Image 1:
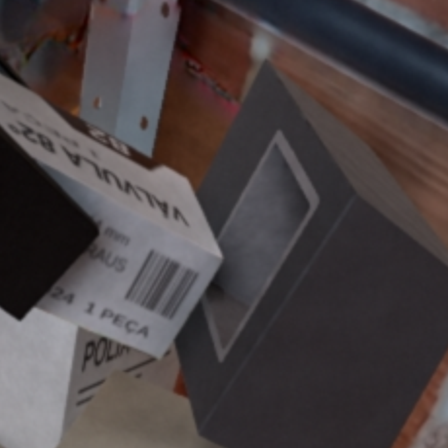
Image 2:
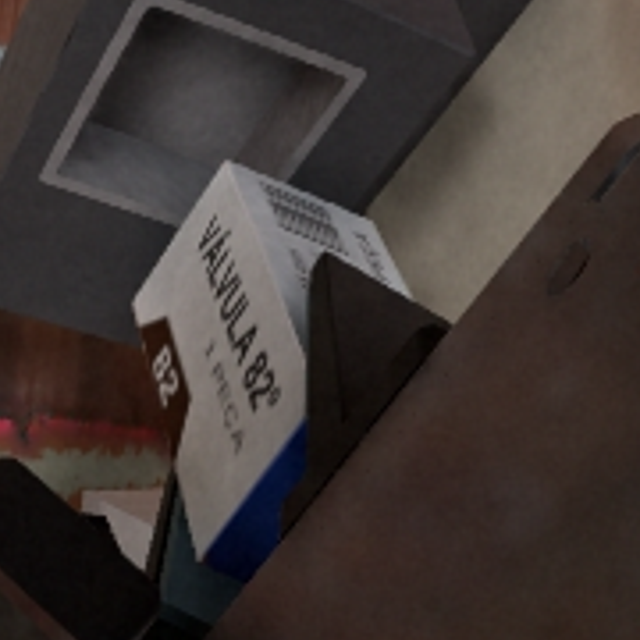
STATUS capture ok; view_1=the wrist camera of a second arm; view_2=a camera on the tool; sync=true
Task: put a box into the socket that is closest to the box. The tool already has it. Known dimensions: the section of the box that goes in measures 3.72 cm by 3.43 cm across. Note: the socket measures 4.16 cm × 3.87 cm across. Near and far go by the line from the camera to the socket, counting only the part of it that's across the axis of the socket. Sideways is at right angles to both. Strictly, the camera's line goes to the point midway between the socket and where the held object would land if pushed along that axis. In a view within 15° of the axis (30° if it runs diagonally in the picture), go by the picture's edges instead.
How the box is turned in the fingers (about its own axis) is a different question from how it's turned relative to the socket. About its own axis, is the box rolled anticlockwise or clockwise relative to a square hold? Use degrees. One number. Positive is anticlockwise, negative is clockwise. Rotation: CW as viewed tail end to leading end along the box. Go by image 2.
-1
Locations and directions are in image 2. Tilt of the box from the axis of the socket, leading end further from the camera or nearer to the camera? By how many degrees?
Further, 12 degrees
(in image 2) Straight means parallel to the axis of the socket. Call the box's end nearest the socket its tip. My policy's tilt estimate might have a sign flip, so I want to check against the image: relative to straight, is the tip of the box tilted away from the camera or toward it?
The tip is tilted away from the camera.
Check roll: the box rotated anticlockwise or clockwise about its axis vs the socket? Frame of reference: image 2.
Clockwise
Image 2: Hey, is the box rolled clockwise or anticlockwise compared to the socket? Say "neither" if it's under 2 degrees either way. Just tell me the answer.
Clockwise
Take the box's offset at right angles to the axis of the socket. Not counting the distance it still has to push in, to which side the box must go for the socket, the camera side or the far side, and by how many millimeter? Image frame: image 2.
To the camera side, 28.1 mm.
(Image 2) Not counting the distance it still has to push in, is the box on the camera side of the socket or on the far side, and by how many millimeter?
On the far side, 28.1 mm.
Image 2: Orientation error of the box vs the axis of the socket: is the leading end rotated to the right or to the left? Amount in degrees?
Left, 7 degrees
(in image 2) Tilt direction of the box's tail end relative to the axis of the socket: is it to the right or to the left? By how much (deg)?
Right, 7 degrees
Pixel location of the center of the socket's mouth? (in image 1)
[249, 247]
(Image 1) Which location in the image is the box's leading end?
[174, 272]
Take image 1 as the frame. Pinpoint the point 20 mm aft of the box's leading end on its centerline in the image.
[118, 243]
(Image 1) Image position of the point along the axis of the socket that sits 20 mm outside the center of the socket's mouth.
[187, 205]
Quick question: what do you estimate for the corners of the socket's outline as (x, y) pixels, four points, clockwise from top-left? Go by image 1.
[275, 141], [313, 207], [223, 350], [199, 277]
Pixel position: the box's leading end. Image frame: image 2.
[252, 262]
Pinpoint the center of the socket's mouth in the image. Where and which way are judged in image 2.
[198, 127]
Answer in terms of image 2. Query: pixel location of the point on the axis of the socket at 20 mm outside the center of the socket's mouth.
[206, 201]
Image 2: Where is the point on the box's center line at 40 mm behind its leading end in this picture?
[298, 388]
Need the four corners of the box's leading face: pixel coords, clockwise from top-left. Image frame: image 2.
[227, 150], [374, 221], [272, 359], [130, 302]
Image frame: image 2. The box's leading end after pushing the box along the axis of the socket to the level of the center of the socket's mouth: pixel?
[248, 234]
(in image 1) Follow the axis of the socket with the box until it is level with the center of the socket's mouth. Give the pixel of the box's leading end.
[196, 285]
